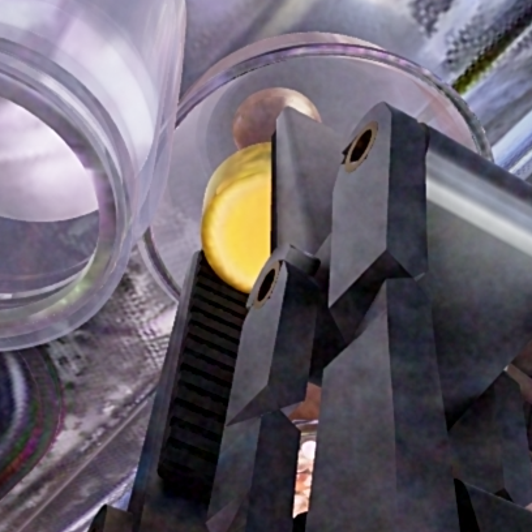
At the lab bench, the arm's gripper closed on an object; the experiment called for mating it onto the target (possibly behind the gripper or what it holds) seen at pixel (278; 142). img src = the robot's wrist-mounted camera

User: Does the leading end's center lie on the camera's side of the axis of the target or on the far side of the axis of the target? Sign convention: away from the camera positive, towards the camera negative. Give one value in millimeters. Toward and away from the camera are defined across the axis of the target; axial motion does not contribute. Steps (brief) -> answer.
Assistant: Leading end at [272, 205], target at [278, 142]
Gap along the axis ≈ 31.7 mm
Pushed straight on, it lands at [267, 143]
Its miss has a component of 0.1 px away from the camera
Scale that way ≈ 3.31 px/mm
Offset = 0.1 / 3.31 = 0.0 mm
So: 0.0
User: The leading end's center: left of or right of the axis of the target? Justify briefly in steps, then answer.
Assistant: Leading end at [272, 205], target at [278, 142]
Gap along the axis ≈ 31.7 mm
Pushed straight on, it lands at [267, 143]
Its miss has a component of 10.6 px left
Scale that way ≈ 3.7 px/mm
Offset = 10.6 / 3.7 = 2.9 mm
So: left
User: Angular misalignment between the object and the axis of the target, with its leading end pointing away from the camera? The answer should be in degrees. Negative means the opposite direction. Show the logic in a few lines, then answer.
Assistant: Leading end at [272, 205]
10 mm back along its center line: [275, 227]
If it were straight, that would be at [274, 229]
The difference has a component of 2.2 px towards the camera
At about 3.85 px/mm, that's 2.2 / 3.85 = 0.6 mm
Its back end leans asin(0.6 / 10) = 3° that way, so its leading end points away from the camera
So: 3
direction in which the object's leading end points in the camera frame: [-0.08, -0.44, 0.90]
